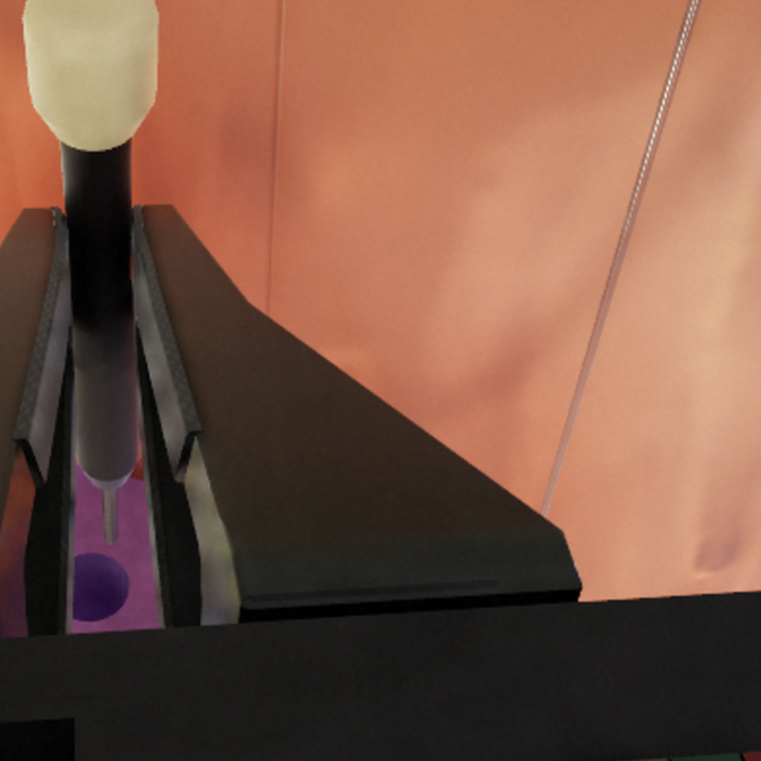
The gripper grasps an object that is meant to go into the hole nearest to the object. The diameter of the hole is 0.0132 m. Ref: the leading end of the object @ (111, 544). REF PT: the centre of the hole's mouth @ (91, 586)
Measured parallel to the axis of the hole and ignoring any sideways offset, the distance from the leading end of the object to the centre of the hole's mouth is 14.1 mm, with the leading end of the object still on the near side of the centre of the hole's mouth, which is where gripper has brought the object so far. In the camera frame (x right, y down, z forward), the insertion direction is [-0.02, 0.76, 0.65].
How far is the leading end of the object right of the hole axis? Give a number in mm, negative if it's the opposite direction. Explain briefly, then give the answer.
Leading end at (111, 544), hole at (91, 586)
Gap along the axis ≈ 14.1 mm
Pushed straight in, it lands at (113, 592)
Its miss has a component of 21.9 px right
Scale that way ≈ 5.93 px/mm
Offset = 21.9 / 5.93 = 3.7 mm
=> 3.7
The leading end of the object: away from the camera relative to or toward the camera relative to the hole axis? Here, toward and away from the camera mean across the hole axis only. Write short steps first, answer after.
Leading end at (111, 544), hole at (91, 586)
Gap along the axis ≈ 14.1 mm
Pushed straight in, it lands at (113, 592)
Its miss has a component of 7.6 px toward the camera
Scale that way ≈ 5.24 px/mm
Offset = 7.6 / 5.24 = 1.5 mm
=> toward
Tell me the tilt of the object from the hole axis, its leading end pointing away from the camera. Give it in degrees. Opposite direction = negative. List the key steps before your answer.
If it were straight, the object would be seen about 34° from end-on
It's seen about 26° from end-on
Its back end leans 34 - 26 = 8° toward the camera, so its leading end points away from the camera
=> 8
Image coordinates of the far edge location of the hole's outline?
(89, 552)
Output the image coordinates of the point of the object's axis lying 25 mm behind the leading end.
(108, 466)
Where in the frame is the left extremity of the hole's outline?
(51, 589)
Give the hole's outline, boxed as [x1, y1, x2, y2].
[52, 552, 129, 621]
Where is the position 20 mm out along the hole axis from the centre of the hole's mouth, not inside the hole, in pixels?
(87, 516)
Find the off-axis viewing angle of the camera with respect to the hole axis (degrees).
32
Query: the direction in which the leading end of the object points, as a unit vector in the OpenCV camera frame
[-0.03, 0.66, 0.75]
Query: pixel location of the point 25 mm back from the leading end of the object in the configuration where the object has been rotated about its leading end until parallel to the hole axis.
(108, 446)
